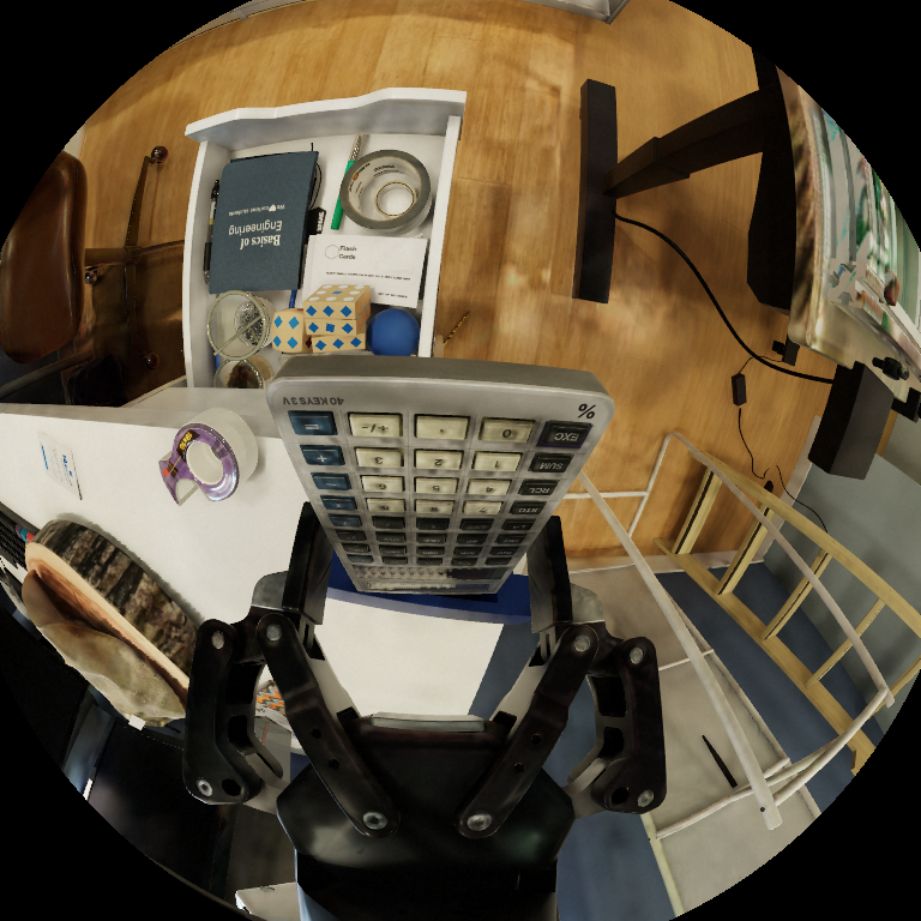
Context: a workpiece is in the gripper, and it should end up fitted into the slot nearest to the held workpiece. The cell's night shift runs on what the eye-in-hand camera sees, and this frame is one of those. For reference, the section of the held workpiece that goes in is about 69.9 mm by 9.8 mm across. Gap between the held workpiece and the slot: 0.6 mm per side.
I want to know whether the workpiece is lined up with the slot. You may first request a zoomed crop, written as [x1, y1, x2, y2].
[260, 350, 680, 770]
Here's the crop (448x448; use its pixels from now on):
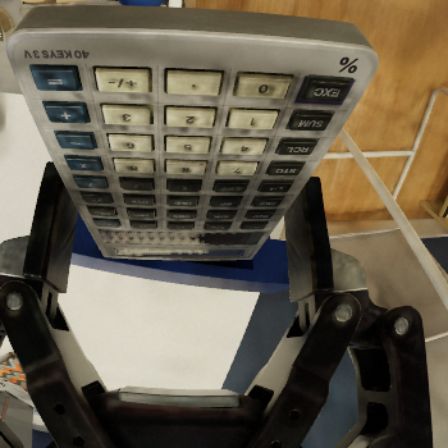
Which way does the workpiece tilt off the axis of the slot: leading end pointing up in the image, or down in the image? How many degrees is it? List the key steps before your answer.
Leading end at (178, 251)
50 mm back along its center line: (181, 212)
If it were straight, that would be at (203, 219)
The difference has a component of 5.9 px up in the image
At about 2.66 px/mm, that's 5.9 / 2.66 = 2.2 mm
Its rear end leans asin(2.2 / 50) = 3° that way, so its leading end points down in the image
Answer: 3° down
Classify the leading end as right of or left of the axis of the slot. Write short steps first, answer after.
Leading end at (178, 251), slot at (185, 250)
Gap along the axis ≈ 5.5 mm
Pushed straight in, it lands at (176, 253)
Its miss has a component of 9.0 px left
Scale that way ≈ 2.02 px/mm
Offset = 9.0 / 2.02 = 4.5 mm
Answer: Left
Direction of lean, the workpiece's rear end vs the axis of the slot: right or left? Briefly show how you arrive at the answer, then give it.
Leading end at (178, 251)
50 mm back along its center line: (181, 212)
If it were straight, that would be at (203, 219)
The difference has a component of 22.3 px left
At about 2.8 px/mm, that's 22.3 / 2.8 = 8.0 mm
Its rear end leans asin(8.0 / 50) = 9° that way, so its leading end points right
Answer: Left
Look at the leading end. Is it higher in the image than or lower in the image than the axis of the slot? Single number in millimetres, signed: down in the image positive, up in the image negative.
2.0
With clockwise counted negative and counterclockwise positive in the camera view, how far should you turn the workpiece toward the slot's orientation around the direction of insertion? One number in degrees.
-6°
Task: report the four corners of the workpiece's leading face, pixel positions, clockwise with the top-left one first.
(105, 239), (250, 241), (251, 259), (104, 257)
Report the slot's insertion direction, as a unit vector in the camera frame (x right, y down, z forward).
[-0.26, 0.54, 0.80]
